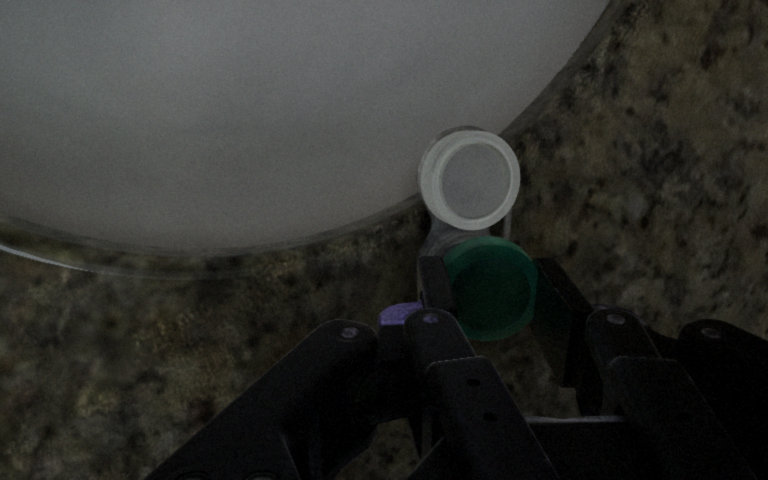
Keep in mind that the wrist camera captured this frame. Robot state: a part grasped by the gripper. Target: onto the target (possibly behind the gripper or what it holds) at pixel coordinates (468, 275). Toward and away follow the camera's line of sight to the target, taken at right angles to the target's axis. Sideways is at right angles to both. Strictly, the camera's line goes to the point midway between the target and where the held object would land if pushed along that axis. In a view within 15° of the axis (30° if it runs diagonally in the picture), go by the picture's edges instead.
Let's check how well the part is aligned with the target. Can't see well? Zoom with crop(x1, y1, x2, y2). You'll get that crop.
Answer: crop(380, 180, 550, 350)
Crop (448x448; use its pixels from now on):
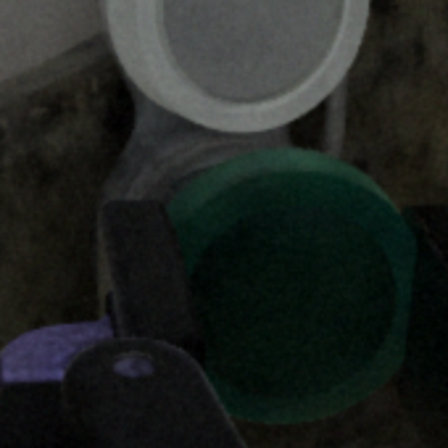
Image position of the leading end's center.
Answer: [275, 271]
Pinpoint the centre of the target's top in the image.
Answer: [233, 251]
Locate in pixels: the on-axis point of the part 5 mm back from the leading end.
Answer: [283, 289]
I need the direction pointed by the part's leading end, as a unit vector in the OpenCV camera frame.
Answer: [-0.01, -0.33, 0.94]
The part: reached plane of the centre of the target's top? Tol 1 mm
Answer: no
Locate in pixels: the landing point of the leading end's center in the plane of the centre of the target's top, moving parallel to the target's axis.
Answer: [236, 247]
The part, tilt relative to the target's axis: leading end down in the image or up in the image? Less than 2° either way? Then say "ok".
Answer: up
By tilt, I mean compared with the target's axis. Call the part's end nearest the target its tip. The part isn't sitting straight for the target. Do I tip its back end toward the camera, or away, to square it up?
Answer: Away
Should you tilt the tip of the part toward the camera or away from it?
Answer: toward
